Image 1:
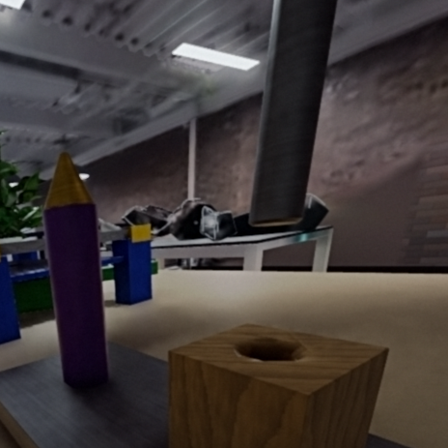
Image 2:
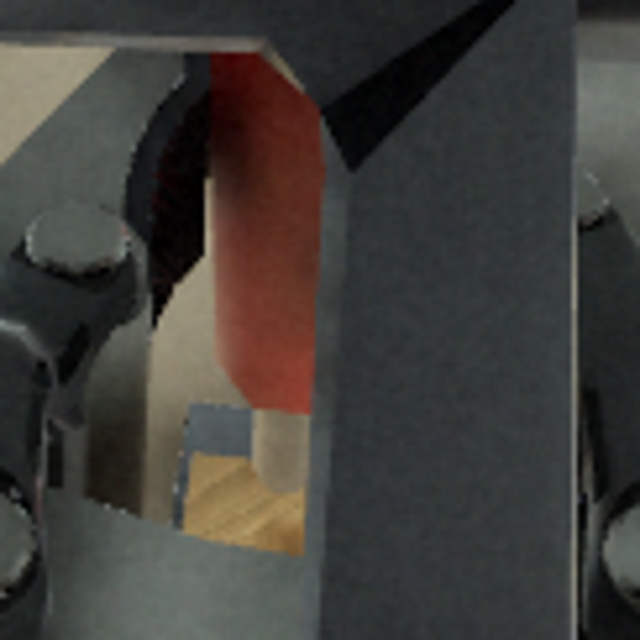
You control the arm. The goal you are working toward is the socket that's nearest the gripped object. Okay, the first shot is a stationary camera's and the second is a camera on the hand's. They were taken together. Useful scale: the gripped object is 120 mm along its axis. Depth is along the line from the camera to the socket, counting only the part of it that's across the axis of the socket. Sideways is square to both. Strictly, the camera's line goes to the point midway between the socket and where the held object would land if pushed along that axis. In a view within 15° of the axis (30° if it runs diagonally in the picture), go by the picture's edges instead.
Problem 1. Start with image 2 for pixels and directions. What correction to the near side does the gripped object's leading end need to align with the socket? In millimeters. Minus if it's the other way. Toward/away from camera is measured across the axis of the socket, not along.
3
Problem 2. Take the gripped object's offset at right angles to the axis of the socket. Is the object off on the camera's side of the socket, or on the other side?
the other side
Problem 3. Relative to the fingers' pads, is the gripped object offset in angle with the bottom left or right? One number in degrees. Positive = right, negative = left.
1
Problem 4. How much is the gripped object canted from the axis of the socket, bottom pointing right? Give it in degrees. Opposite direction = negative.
0
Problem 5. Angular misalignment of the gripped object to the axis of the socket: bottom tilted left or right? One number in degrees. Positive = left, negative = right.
0
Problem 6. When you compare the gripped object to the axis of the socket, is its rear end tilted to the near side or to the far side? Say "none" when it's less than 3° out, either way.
near side
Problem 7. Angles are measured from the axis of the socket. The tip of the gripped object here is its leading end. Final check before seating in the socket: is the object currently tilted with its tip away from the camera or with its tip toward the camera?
It is tilted with its tip 5° away from the camera.
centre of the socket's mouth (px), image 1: [269, 349]
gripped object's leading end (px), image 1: [274, 224]
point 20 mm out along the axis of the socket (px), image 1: [280, 252]
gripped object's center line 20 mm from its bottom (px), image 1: [291, 95]
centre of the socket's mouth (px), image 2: [279, 564]
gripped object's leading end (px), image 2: [284, 464]
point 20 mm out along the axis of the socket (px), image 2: [280, 501]
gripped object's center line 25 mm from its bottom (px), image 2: [287, 390]
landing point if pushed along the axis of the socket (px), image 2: [282, 545]
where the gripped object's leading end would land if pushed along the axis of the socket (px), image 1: [260, 352]
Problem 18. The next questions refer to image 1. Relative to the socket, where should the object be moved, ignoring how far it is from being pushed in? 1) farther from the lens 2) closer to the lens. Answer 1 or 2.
1
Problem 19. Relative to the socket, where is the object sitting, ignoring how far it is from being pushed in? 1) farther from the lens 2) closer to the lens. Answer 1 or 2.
2
